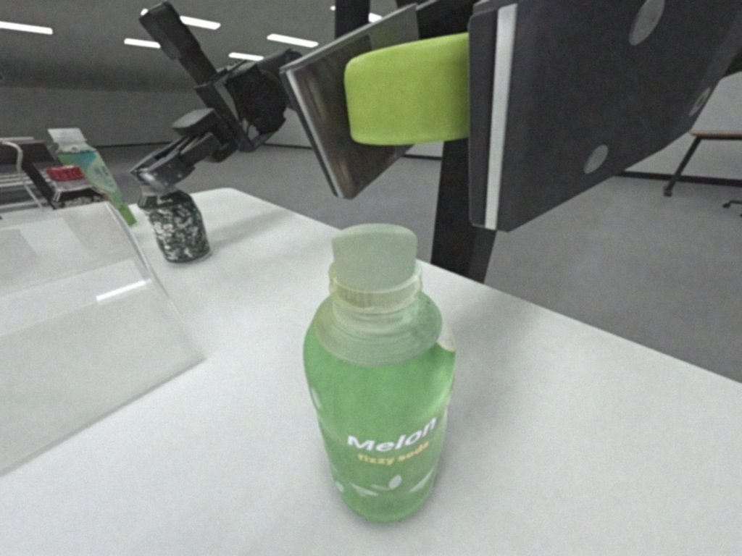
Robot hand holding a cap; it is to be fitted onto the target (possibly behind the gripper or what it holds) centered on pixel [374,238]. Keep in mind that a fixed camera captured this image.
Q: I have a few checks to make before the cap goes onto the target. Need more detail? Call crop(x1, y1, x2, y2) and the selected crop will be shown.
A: crop(160, 0, 620, 460)
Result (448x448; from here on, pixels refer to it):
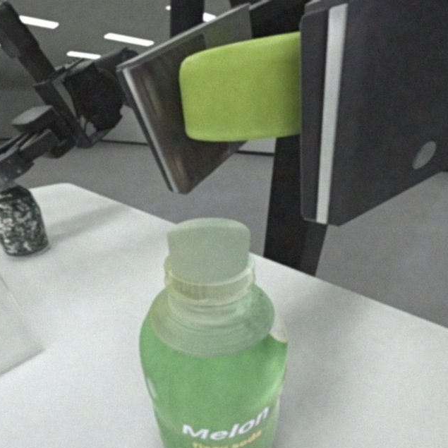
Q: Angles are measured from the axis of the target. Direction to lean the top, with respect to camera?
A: Away from the camera.
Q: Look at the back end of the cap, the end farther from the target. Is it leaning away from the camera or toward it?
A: Toward it
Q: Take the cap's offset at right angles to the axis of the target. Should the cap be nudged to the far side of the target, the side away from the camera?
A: Yes
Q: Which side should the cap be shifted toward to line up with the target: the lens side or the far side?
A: the far side
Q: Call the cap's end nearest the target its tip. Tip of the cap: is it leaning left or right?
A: Right.
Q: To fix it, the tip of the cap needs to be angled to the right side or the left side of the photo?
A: It needs to be angled to the left side.
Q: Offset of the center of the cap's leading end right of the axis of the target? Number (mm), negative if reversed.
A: 12
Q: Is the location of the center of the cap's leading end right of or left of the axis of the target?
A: right
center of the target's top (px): (208, 232)
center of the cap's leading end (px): (260, 123)
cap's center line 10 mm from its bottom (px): (261, 58)
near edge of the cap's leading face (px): (271, 138)
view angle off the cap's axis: 82°
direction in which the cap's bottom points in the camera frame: [0.12, 0.78, 0.62]
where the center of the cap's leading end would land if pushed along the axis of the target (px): (250, 249)
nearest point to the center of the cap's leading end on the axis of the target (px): (205, 123)
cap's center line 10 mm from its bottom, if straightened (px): (266, 58)
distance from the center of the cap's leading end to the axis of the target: 17 mm
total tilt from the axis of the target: 8°
